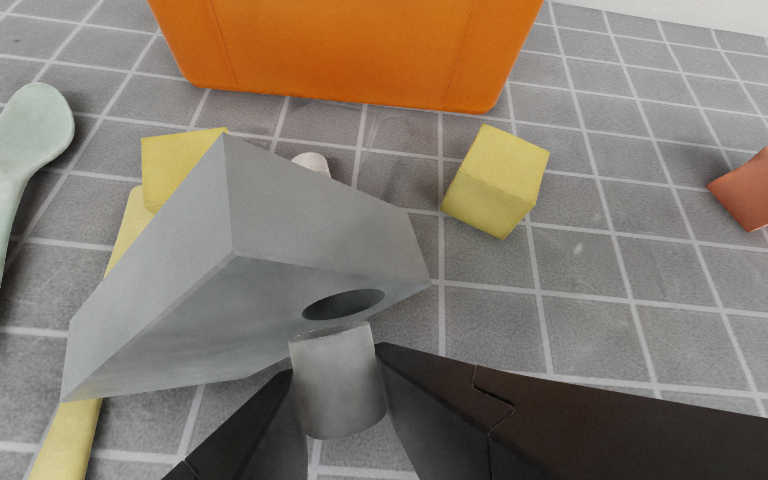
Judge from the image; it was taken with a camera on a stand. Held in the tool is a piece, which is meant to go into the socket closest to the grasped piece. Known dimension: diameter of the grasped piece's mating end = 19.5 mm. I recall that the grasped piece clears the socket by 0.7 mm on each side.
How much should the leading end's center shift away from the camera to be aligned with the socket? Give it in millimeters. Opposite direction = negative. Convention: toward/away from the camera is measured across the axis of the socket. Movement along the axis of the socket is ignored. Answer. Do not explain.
0.1

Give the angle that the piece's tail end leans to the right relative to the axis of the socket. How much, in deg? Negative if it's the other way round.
-1

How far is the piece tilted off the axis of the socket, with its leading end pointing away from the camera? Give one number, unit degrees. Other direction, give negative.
-19

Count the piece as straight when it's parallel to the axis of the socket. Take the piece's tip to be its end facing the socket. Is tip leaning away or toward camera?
toward

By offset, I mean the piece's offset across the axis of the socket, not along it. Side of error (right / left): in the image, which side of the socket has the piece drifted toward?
Left

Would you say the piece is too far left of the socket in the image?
Yes

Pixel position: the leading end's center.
(329, 330)

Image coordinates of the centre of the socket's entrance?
(344, 305)

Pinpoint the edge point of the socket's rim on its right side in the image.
(384, 295)

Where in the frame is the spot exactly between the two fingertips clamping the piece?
(341, 367)

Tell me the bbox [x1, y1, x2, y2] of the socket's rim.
[301, 288, 384, 320]

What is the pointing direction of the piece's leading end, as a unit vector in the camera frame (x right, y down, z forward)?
[-0.20, -0.97, 0.11]

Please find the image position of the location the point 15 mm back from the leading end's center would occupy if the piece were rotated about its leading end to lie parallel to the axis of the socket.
(342, 396)

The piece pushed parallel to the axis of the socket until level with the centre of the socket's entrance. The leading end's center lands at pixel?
(325, 310)
